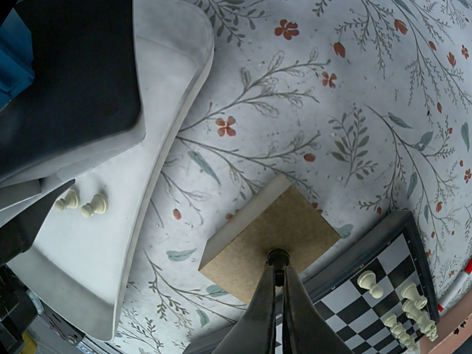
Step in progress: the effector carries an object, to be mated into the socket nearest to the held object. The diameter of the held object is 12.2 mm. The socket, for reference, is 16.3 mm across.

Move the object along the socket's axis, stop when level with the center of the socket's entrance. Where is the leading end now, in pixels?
(278,255)

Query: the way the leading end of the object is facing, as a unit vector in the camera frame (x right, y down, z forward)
[0.04, -0.22, 0.98]

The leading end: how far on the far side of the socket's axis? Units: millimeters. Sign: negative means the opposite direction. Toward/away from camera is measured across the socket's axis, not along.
-7.7

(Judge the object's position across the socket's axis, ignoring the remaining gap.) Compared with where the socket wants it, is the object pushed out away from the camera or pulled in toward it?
Pulled in

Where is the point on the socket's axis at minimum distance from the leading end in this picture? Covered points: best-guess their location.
(278,268)

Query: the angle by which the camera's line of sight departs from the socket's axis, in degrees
37 degrees

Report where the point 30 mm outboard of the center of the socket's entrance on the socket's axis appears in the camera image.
(287,304)

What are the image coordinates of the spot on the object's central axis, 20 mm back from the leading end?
(279,279)

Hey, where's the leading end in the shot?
(278,256)

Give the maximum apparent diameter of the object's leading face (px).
22 px

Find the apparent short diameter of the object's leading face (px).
19 px

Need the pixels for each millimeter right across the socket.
1.8

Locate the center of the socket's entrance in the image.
(278,267)

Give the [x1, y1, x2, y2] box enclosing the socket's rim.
[263, 255, 292, 278]

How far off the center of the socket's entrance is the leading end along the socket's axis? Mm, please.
0.8 mm

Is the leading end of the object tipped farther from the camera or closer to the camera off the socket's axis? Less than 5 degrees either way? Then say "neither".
neither

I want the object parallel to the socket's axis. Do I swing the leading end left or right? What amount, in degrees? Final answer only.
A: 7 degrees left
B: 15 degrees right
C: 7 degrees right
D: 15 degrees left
A

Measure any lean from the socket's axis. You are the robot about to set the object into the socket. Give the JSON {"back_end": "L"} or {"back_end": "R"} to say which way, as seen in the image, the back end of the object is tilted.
{"back_end": "L"}

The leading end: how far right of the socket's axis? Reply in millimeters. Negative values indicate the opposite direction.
+1.8

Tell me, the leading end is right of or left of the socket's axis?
Right

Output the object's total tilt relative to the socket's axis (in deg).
8 degrees
